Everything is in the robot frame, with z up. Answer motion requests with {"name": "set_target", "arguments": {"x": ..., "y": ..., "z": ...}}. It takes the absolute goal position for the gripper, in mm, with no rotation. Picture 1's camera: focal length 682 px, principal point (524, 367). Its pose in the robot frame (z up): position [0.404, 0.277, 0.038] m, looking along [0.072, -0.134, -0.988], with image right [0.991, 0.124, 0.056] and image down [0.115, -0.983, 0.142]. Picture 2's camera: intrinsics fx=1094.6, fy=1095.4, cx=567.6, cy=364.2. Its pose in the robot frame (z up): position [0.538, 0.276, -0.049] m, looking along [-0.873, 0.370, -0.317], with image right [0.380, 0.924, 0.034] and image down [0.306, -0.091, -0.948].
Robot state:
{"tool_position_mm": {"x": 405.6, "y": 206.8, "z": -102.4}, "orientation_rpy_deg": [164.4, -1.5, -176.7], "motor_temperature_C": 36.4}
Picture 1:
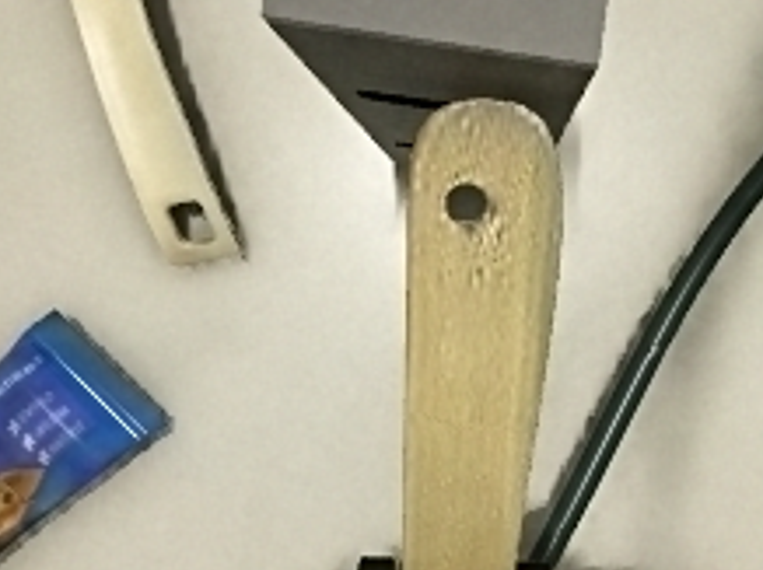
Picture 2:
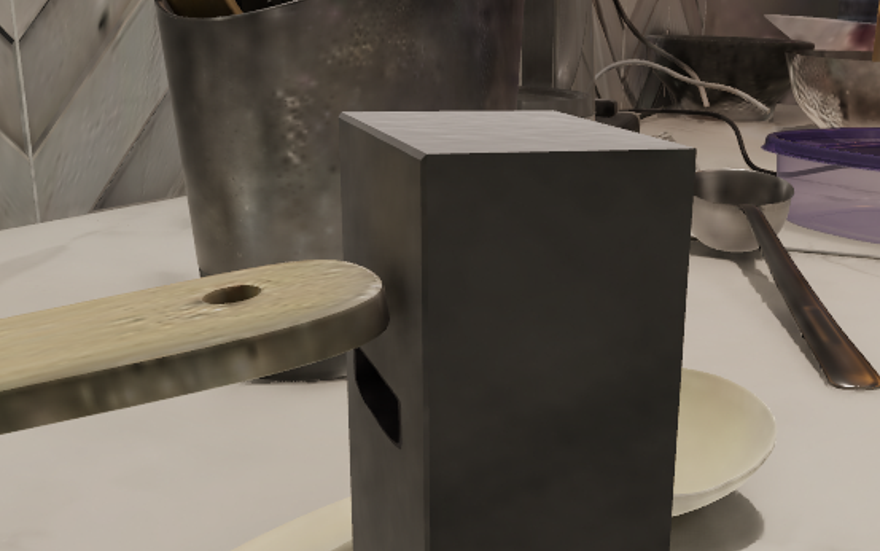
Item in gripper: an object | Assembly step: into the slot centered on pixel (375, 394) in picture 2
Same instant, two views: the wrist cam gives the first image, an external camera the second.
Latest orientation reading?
[164.4, -1.5, -176.7]
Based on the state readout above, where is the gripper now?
{"x": 405.6, "y": 206.8, "z": -102.4}
